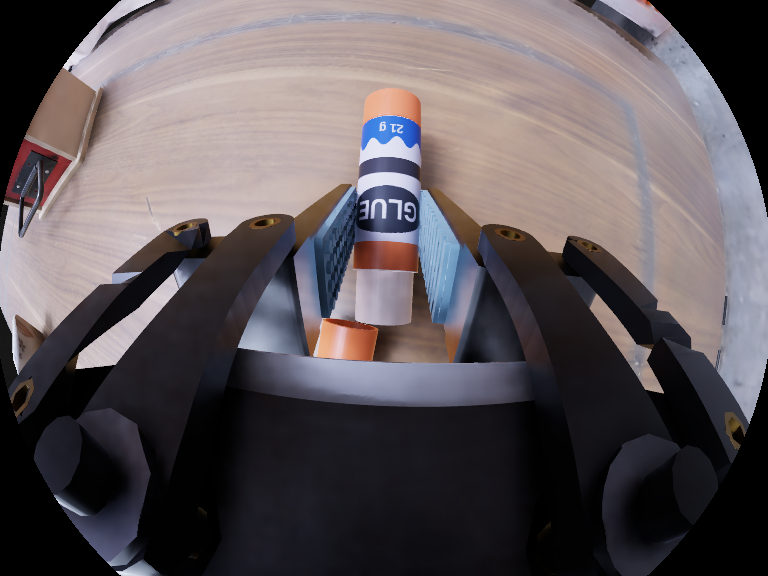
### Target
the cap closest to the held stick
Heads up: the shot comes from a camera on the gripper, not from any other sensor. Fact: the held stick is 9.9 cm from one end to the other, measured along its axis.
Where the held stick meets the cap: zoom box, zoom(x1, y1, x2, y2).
zoom(250, 150, 550, 450)
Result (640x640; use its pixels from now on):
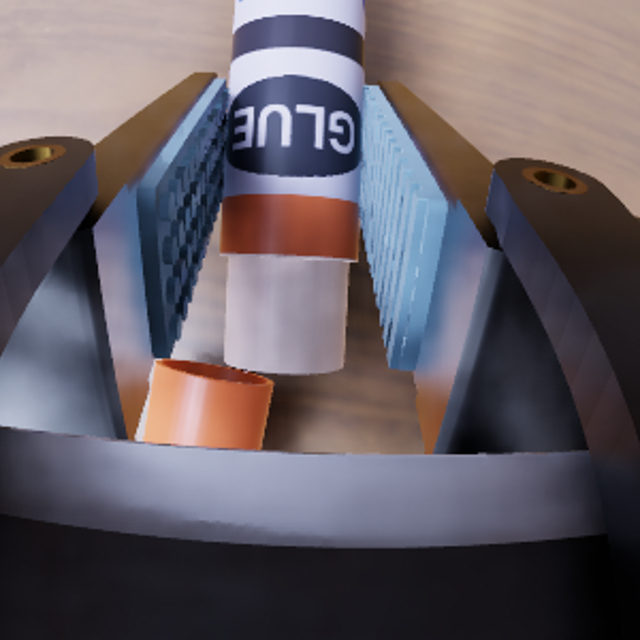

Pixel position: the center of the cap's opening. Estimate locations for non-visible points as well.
[214, 371]

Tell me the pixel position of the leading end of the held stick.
[283, 363]

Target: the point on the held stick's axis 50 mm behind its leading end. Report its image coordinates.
[295, 104]

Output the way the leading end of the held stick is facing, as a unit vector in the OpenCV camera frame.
[-0.05, 1.00, 0.05]

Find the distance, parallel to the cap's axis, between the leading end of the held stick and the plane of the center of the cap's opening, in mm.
5.8 mm

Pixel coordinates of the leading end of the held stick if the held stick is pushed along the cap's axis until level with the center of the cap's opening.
[278, 392]

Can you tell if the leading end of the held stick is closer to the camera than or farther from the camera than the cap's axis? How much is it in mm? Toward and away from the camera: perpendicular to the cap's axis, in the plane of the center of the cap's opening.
Can't tell exactly from this view: somewhere between 26.0 mm closer and 11.0 mm closer. I'd look again from closer, or from another side.

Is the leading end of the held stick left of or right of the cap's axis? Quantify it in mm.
Right, 13.5 mm

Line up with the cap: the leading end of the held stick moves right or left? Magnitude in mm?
Left, 13.5 mm

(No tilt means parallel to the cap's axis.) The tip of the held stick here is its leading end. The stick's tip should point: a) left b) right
a

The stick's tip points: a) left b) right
b

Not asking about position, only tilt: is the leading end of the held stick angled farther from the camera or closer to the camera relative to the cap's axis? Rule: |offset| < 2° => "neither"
Farther
